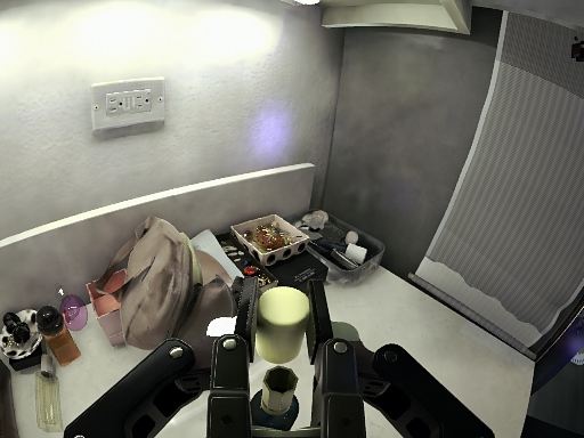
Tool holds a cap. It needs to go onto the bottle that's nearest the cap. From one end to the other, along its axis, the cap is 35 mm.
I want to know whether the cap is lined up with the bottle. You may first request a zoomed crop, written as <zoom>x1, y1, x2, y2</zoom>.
<zoom>200, 280, 350, 430</zoom>
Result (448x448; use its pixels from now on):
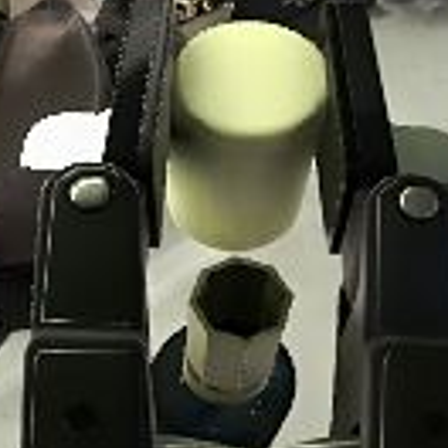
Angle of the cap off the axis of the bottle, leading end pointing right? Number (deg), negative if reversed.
1
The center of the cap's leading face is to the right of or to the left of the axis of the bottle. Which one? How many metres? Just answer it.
0.0042 m left
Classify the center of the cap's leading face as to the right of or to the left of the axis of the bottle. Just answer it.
left
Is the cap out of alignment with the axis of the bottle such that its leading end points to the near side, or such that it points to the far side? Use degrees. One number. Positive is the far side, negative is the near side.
-1
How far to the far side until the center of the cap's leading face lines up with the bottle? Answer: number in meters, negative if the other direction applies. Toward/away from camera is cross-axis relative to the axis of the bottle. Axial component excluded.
-0.0106
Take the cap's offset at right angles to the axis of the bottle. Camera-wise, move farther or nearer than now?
Nearer
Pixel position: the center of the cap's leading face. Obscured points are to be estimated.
(234,198)
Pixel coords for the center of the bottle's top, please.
(242,299)
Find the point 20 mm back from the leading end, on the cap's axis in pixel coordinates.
(241,133)
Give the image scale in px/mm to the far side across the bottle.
4.3
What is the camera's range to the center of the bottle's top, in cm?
16.0 cm
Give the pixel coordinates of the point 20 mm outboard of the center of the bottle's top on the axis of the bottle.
(250,254)
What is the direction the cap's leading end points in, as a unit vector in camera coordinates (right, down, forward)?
[-0.09, 0.88, 0.47]
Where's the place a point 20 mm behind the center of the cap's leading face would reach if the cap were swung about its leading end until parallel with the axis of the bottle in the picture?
(242,134)
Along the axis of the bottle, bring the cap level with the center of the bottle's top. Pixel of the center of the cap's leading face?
(227,253)
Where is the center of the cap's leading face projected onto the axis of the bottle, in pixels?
(251,249)
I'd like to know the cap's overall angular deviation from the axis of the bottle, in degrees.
1
